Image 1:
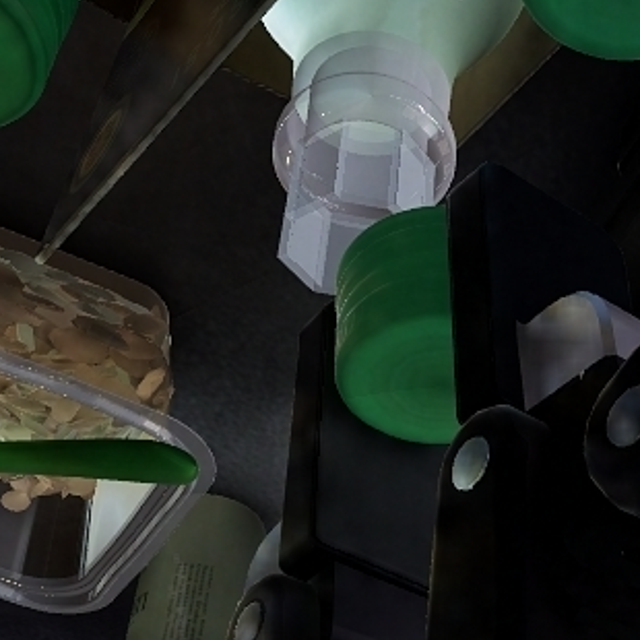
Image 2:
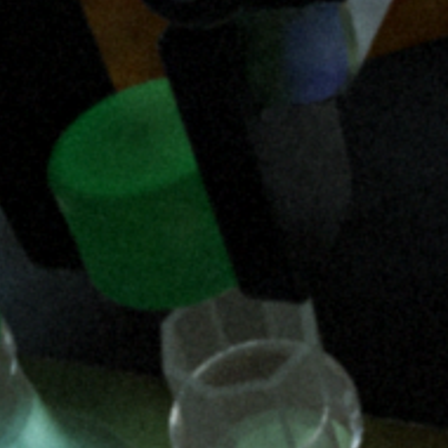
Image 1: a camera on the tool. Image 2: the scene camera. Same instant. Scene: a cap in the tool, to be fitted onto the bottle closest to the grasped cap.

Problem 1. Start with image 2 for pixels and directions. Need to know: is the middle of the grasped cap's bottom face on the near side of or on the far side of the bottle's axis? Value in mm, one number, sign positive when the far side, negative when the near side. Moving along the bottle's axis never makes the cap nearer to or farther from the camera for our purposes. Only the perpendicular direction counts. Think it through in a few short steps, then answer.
Image 2: leading end at (187, 245), bottle at (236, 331)
Image 1: leading end at (439, 272), bottle at (353, 248)
Let g be the gap along the axis, d the offset away from image 2's camera, and s the offset to the right in image 2
s ≈ -2.5 mm
In image 2 it looks 12.1 mm out along the axis: 0.68 g + 0.74 d + 0.01 s = 12.1
In image 1 it looks 10.9 mm across the axis (right is positive): 1.0 d + 0.09 s = 10.9
Solving: g = 5.7 mm, d = 11.1 mm
=> 11.1
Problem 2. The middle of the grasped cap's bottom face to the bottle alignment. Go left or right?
Right
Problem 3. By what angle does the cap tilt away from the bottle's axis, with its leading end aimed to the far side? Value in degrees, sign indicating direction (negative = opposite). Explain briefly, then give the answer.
If it were straight, the cap would be seen about 48° from end-on
It's seen about 51° from end-on
Its back end leans 51 - 48 = 3° to the far side, so its leading end points to the near side
=> -3
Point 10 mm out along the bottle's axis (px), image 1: (346, 306)
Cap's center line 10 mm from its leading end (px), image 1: (440, 332)
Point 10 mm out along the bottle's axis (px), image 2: (218, 275)
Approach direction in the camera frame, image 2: [0.26, 0.71, 0.65]
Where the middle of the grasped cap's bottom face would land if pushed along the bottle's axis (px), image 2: (197, 277)
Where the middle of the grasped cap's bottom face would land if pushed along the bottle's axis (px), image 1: (441, 239)
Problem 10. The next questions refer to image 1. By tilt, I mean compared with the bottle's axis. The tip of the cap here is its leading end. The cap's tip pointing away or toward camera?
away
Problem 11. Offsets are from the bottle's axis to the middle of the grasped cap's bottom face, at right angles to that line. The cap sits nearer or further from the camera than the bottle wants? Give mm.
Nearer, 2.9 mm.
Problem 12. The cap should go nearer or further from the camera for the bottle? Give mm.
Further, 2.9 mm.
